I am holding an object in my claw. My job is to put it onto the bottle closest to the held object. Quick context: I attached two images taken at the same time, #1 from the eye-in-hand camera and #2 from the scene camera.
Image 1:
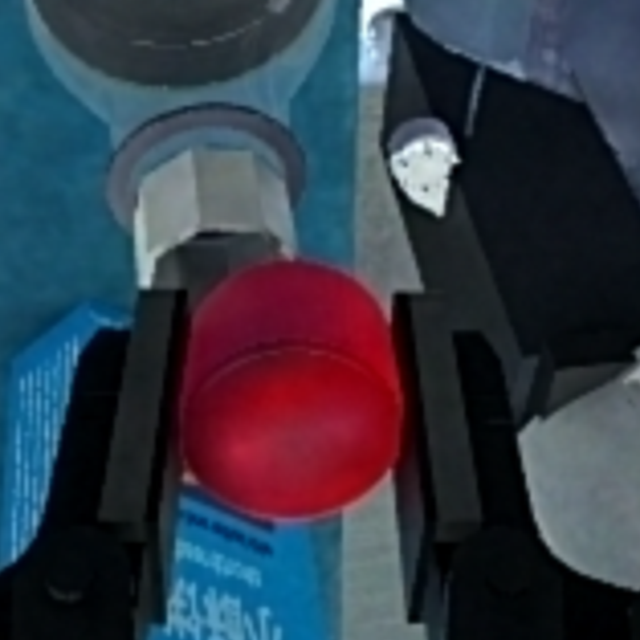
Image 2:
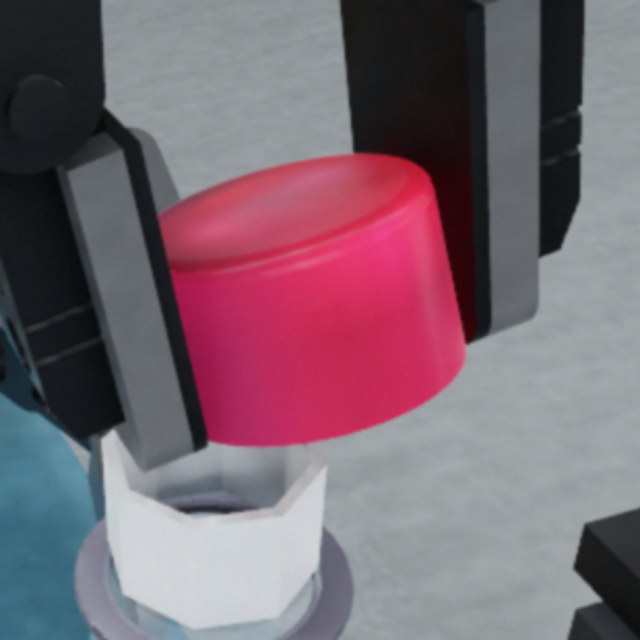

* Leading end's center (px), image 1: (290, 350)
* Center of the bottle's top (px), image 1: (219, 277)
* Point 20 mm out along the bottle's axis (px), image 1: (233, 389)
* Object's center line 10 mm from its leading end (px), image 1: (291, 392)
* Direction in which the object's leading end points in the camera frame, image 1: [-0.07, -0.36, 0.93]
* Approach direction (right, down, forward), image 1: [-0.18, -0.63, 0.76]
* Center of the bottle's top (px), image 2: (211, 451)
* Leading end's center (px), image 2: (311, 374)
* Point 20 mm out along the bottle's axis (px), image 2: (212, 305)
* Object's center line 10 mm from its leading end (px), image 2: (289, 287)
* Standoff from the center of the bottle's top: 11.2 mm
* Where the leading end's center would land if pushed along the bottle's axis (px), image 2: (306, 455)
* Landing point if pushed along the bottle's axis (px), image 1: (279, 290)
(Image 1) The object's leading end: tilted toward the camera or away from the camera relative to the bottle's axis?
Away
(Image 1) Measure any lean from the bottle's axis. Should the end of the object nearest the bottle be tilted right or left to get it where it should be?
left
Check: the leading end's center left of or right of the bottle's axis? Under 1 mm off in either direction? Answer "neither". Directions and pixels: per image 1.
Right
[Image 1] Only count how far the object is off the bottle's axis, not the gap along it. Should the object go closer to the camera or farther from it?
Closer
